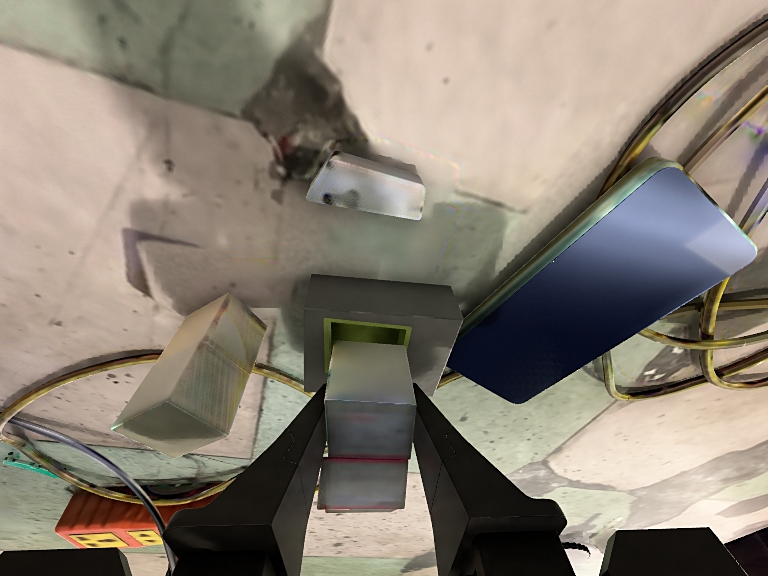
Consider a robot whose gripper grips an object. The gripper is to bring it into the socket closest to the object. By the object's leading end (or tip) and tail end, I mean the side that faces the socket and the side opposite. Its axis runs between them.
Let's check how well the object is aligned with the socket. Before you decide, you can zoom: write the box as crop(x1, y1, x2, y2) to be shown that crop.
crop(280, 290, 510, 520)
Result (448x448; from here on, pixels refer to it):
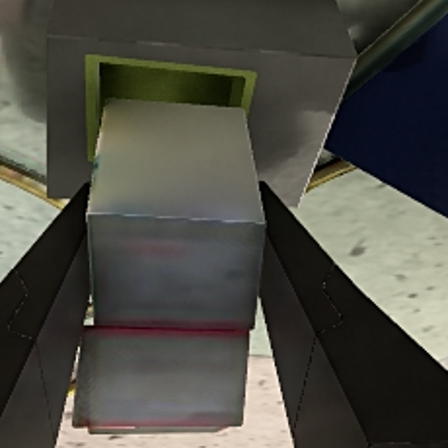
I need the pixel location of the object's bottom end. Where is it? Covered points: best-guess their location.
(174, 151)
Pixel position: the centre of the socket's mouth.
(167, 116)
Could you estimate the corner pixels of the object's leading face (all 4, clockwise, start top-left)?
(106, 96), (248, 102), (236, 201), (104, 197)
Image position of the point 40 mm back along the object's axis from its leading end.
(174, 267)
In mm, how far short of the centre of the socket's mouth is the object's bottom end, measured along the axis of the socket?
11 mm
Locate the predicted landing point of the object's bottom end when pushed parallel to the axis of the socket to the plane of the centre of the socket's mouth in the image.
(173, 120)
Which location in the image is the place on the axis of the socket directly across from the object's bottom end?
(167, 147)
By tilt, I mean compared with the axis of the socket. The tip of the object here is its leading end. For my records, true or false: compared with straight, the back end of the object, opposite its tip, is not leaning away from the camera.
True
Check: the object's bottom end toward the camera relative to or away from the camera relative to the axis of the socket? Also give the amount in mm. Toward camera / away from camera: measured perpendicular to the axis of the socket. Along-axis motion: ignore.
Away, 2 mm
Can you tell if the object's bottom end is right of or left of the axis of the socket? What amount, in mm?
Right, 2 mm
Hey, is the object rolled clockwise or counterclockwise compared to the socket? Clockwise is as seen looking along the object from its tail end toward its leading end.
Counterclockwise
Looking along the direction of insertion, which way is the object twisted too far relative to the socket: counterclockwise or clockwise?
counterclockwise
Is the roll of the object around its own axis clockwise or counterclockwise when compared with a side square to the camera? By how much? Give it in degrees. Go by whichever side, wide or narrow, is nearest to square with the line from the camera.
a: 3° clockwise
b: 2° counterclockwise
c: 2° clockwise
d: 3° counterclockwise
a
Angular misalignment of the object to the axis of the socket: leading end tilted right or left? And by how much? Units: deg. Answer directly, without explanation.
Right, 1°
